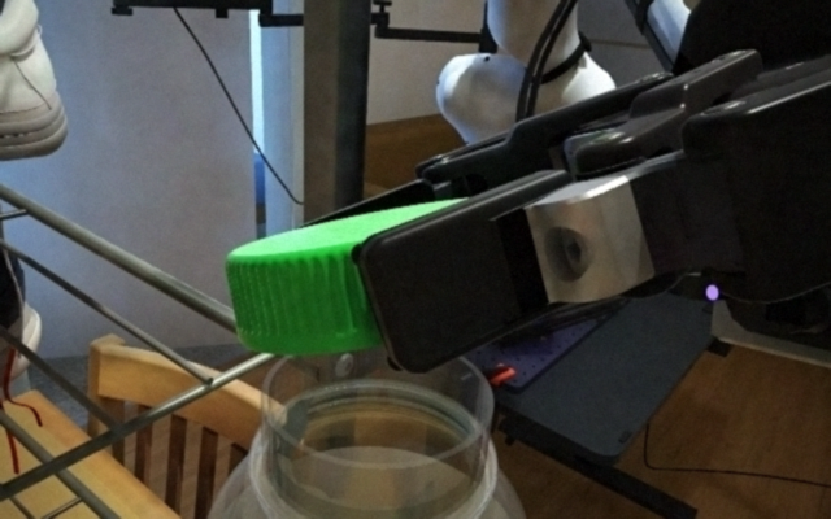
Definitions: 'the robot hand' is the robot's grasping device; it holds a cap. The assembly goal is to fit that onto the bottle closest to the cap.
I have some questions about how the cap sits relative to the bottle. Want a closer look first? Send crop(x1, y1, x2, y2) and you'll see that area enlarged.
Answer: crop(130, 39, 610, 519)
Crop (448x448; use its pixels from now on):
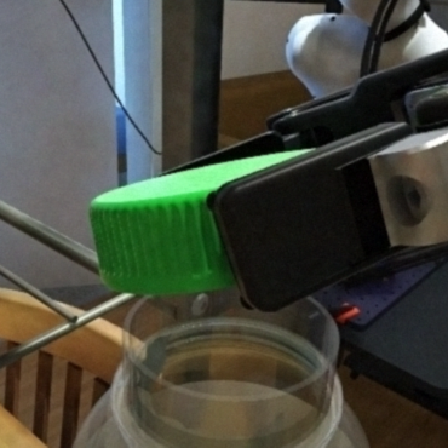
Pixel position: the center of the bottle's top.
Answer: x=232, y=325
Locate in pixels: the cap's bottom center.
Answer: x=238, y=247
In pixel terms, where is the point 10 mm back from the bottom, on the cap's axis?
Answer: x=230, y=202
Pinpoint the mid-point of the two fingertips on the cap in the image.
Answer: x=170, y=242
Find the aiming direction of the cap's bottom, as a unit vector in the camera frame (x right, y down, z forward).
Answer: [0.19, 0.97, 0.16]
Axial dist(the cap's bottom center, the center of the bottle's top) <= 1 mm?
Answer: no
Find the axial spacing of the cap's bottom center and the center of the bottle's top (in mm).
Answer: 20.4
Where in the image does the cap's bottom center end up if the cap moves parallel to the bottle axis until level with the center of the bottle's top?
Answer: x=234, y=324
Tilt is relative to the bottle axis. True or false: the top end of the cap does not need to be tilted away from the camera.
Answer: True
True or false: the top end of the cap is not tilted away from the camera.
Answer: False
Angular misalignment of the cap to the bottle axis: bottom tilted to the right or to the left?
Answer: right
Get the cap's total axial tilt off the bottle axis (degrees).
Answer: 20
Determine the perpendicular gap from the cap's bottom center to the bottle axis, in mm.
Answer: 0.6
